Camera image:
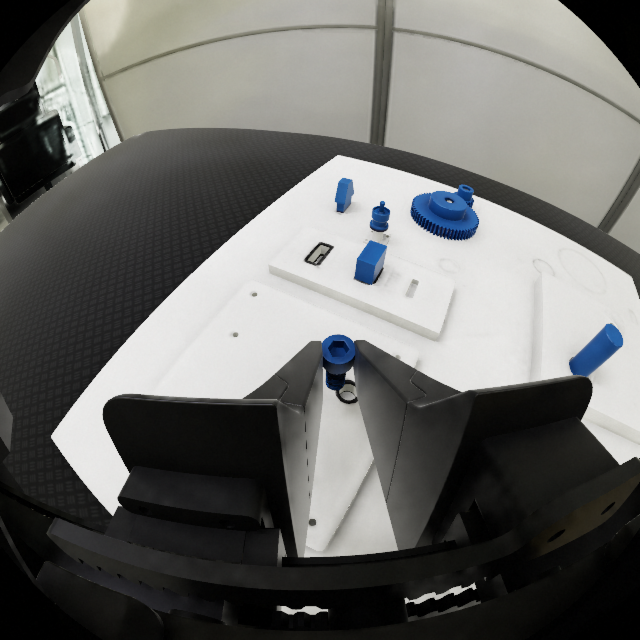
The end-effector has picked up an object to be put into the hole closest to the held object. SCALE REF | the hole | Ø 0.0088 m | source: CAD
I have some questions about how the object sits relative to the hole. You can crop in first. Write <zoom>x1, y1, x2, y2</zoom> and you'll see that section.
<zoom>300, 330, 400, 430</zoom>
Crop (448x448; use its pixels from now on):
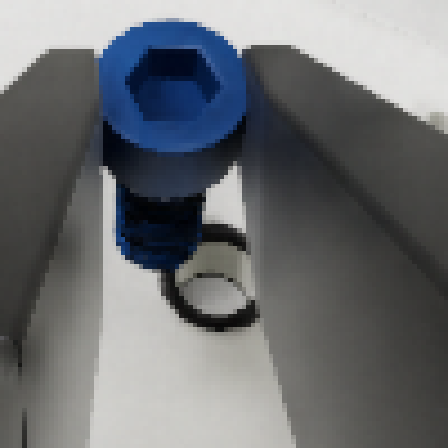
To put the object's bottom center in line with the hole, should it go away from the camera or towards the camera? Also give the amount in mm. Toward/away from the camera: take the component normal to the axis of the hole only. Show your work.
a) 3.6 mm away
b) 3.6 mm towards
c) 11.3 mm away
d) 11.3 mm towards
Bottom at [156, 235], hole at [217, 276]
Gap along the axis ≈ 15.0 mm
Pushed straight in, it lands at [150, 297]
Its miss has a component of 30.7 px towards the camera
Scale that way ≈ 8.62 px/mm
Offset = 30.7 / 8.62 = 3.6 mm
=> a
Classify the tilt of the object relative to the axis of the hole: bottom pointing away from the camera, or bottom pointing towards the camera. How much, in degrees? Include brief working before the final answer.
If it were straight, the object would be seen about 26° from end-on
It's seen about 25° from end-on
Its tail end leans 26 - 25 = 1° towards the camera, so its bottom points away from the camera
=> away, 1°
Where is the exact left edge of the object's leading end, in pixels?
[114, 229]
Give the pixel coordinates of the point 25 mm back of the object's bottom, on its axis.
[170, 102]
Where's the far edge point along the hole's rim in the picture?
[223, 239]
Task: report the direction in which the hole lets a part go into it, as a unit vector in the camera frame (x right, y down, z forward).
[0.00, 0.61, 0.79]
